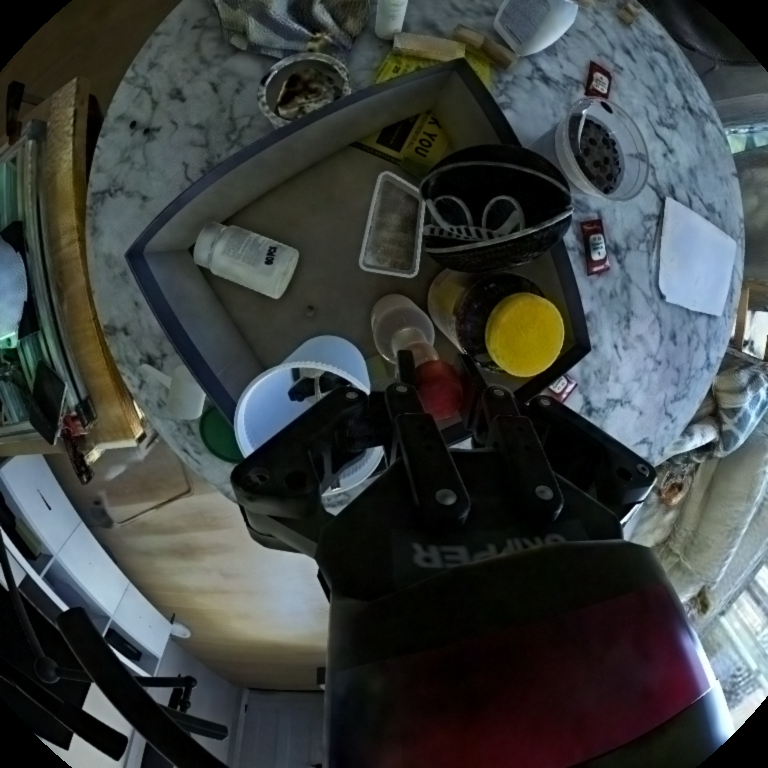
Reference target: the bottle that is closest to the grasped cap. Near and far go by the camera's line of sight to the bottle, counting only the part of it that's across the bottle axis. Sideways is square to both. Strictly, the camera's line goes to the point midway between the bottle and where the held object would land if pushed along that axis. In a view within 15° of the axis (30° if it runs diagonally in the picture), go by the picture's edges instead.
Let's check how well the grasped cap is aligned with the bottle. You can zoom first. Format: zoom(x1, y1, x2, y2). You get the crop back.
zoom(370, 300, 490, 420)
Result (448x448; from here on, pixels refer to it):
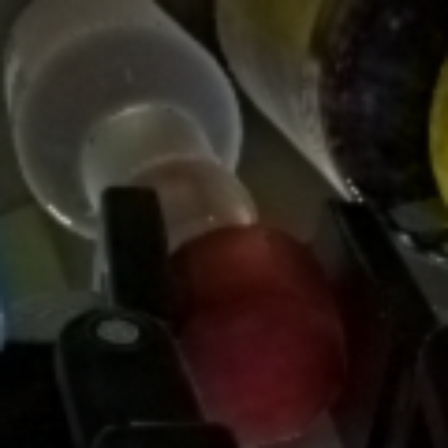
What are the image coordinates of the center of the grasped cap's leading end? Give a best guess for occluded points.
[236, 304]
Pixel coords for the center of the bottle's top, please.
[202, 273]
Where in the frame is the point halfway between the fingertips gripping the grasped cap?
[226, 258]
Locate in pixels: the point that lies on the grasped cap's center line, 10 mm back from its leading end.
[247, 351]
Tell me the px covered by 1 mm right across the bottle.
6.5
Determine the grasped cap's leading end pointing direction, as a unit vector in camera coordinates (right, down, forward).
[-0.02, -0.58, 0.81]
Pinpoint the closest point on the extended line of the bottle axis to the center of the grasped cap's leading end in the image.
[241, 351]
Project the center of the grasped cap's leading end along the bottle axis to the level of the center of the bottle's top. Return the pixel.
[197, 232]
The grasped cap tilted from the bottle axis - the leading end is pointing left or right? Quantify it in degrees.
9.0 degrees right
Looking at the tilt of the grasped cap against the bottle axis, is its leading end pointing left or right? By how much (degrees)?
9.0 degrees right
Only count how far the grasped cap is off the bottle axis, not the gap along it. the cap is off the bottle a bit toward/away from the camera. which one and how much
toward, 6 mm
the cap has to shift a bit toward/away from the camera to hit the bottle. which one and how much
away, 6 mm
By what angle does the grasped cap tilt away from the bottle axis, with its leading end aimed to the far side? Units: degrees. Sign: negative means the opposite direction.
-10.7
